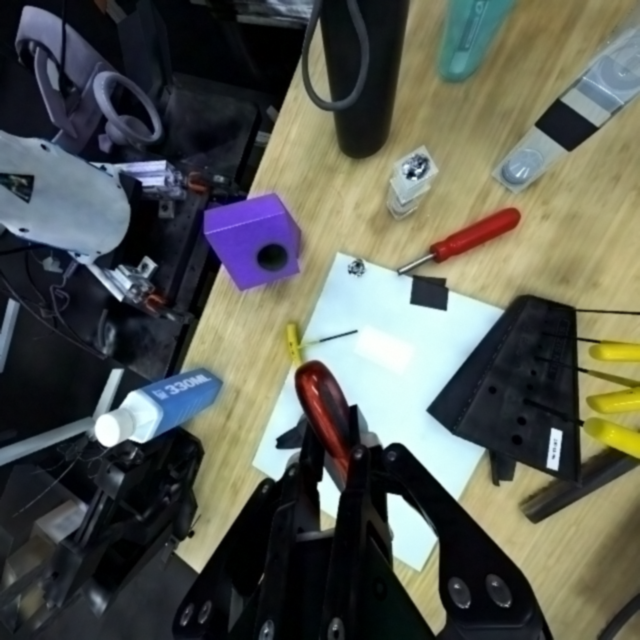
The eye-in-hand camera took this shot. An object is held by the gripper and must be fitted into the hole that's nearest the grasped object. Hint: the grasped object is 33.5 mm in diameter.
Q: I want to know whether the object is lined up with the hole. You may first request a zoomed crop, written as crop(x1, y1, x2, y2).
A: crop(130, 200, 520, 590)
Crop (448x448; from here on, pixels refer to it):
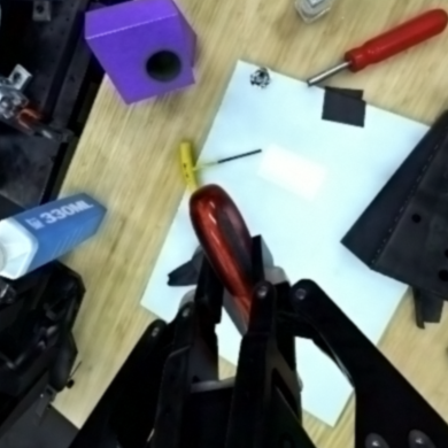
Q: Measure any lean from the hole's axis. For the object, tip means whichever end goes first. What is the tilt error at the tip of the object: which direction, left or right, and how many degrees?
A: Left, 6°
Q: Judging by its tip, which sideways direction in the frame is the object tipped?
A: Left
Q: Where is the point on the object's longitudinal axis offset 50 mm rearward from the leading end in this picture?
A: (232, 252)
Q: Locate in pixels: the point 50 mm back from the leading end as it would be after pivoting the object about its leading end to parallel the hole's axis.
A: (229, 269)
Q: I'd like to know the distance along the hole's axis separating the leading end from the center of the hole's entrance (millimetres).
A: 142.2 mm
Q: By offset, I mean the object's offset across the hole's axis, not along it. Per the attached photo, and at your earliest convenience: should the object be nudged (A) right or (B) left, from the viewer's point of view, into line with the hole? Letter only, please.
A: A
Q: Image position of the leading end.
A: (201, 187)
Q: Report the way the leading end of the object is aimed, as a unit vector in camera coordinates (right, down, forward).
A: [-0.42, -0.91, -0.08]
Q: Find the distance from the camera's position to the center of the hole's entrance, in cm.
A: 24.7 cm
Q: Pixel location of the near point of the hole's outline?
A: (159, 51)
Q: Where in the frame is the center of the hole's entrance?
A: (164, 67)
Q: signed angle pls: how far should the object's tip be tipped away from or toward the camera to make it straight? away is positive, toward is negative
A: +39°
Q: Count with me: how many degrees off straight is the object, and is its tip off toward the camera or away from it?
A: 39 degrees, toward the camera.
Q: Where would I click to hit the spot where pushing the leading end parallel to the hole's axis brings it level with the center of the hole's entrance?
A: (161, 67)
